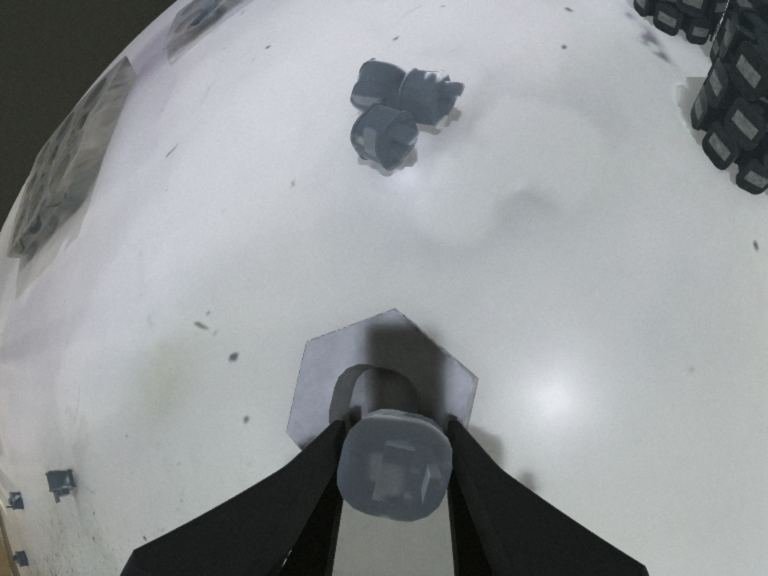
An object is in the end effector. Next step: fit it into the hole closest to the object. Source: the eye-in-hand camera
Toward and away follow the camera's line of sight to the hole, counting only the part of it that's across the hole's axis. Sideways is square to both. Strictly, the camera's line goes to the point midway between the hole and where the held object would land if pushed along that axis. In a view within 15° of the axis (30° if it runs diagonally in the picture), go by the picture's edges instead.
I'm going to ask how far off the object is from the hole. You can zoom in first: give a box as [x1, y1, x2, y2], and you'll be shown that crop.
[260, 316, 520, 576]
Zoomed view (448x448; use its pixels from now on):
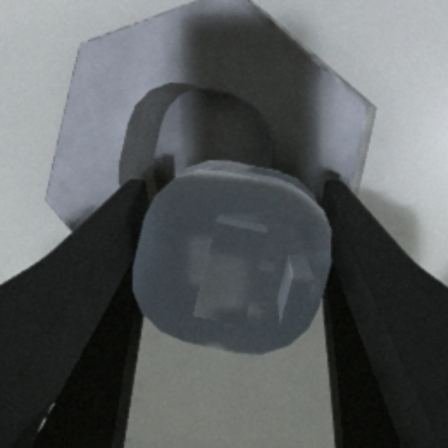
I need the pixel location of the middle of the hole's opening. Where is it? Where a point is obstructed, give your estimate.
(192, 162)
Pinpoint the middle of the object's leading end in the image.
(236, 241)
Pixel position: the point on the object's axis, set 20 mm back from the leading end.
(231, 267)
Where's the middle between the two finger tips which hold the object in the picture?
(235, 205)
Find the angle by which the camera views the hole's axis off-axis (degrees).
20
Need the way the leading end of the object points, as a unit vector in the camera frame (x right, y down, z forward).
[0.07, 0.25, 0.96]
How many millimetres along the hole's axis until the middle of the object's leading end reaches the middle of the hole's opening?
8 mm
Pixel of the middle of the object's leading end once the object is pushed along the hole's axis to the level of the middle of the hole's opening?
(247, 233)
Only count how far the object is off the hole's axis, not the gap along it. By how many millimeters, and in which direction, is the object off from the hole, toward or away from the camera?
5 mm toward the camera
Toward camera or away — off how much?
5 mm toward the camera.
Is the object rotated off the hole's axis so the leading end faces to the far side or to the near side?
Far side
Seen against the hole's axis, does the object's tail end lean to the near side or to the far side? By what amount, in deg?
12° to the near side
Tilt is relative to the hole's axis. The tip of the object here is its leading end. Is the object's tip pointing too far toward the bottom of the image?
No
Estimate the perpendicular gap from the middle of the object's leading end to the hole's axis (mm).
19
